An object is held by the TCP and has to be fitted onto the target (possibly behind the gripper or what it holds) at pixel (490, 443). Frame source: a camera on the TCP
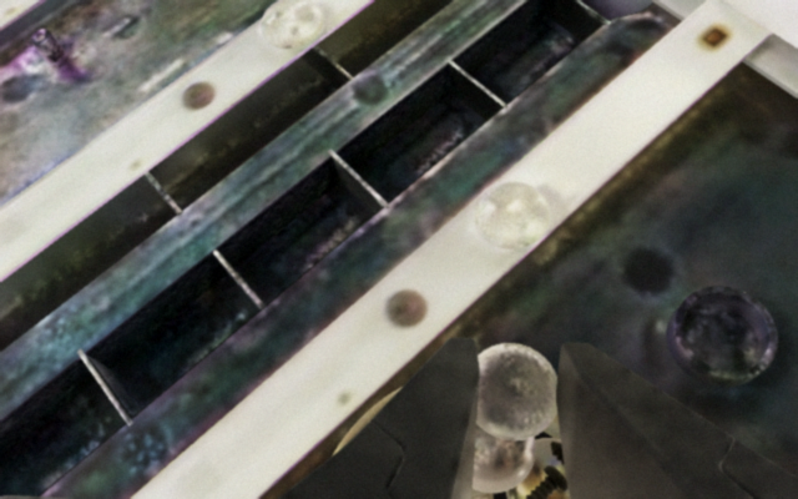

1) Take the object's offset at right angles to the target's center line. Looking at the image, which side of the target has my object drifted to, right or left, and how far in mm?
Right, 3 mm

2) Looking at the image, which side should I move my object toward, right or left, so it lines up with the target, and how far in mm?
Left, 3 mm

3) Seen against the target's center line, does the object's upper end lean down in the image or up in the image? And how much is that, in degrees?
Down, 4 degrees

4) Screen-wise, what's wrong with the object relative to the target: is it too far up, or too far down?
It's too far up on the screen.

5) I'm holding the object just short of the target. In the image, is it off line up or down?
up
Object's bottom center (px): (511, 391)
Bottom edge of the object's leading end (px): (514, 441)
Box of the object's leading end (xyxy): [462, 344, 559, 441]
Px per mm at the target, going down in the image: 6.0
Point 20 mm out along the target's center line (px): (494, 420)
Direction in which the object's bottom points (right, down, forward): [0.02, 0.36, 0.93]

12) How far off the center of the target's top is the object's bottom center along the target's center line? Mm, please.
Hard to tell from nearly end-on: probably 4 to 18 mm. A side view would settle it.
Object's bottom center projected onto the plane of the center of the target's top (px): (508, 402)
